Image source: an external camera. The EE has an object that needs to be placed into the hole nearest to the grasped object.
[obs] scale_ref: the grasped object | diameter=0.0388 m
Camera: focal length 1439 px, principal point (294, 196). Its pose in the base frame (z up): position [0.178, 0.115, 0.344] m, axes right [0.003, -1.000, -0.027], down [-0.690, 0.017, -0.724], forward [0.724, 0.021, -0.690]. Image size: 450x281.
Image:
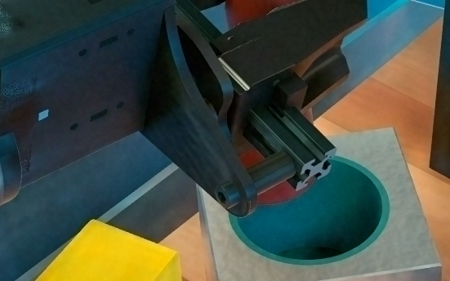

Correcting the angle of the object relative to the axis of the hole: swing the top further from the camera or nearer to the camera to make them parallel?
Further
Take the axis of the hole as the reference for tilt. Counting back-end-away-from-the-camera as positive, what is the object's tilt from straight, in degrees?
-2.8 degrees
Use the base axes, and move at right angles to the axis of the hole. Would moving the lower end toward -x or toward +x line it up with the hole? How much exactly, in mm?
-x, 8 mm
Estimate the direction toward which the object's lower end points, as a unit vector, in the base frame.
[0.04, 0.19, -0.98]
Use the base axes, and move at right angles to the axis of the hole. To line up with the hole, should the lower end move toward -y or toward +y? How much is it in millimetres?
-y, 16 mm
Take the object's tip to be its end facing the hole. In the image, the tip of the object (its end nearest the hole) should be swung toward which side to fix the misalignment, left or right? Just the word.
right
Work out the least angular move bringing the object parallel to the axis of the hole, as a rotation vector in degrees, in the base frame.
[-11, 2, 0]
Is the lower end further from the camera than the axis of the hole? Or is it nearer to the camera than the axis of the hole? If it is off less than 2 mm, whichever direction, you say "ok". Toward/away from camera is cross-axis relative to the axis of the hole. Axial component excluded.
Further
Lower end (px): (252, 157)
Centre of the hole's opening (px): (308, 206)
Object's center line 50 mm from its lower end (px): (280, 25)
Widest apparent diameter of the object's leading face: 134 px
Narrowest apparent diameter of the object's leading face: 93 px
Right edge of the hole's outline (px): (382, 203)
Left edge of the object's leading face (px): (186, 151)
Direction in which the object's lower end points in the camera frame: [-0.17, 0.69, 0.71]
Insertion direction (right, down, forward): [0.03, 0.72, 0.69]
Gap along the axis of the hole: 12 mm
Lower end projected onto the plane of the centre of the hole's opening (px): (254, 188)
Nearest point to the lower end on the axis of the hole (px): (308, 176)
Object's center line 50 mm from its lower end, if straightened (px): (244, 18)
